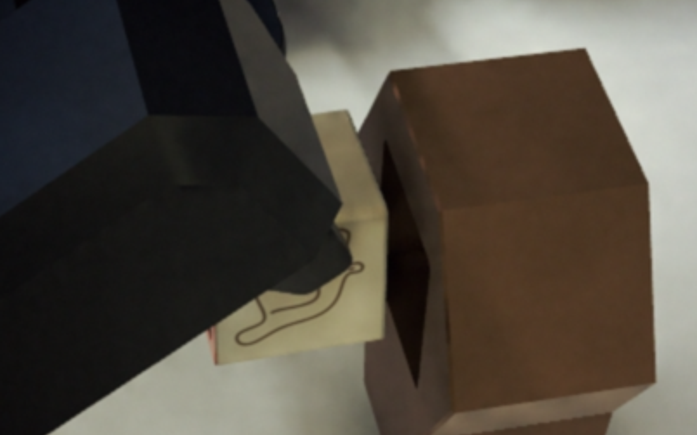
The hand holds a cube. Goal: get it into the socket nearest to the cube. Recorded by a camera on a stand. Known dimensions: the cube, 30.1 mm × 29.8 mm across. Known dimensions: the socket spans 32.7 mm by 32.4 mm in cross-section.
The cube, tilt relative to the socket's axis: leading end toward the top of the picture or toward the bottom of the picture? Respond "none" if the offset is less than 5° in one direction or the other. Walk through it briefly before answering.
Leading end at (365, 223)
10 mm back along its center line: (310, 231)
If it were straight, that would be at (310, 230)
The difference has a component of 0.8 px toward the bottom of the picture
At about 5.71 px/mm, that's 0.8 / 5.71 = 0.1 mm
Its rear end leans asin(0.1 / 10) = 1° that way, so its leading end points toward the top of the picture
Answer: none
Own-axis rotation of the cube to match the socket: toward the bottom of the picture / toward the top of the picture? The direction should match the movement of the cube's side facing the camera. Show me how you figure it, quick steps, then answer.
Across its leading end, its midline runs from (364, 287) to (367, 156)
Matched to the socket, that would run from (362, 281) to (369, 161)
So it's rolled about 6° toward the top of the picture
Answer: down
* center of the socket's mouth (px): (400, 264)
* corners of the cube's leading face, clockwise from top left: (346, 105), (389, 209), (385, 342), (345, 235)
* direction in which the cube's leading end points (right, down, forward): [0.97, -0.14, 0.21]
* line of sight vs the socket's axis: 78°
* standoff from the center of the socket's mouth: 5.7 mm
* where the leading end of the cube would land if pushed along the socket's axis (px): (397, 219)
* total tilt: 1°
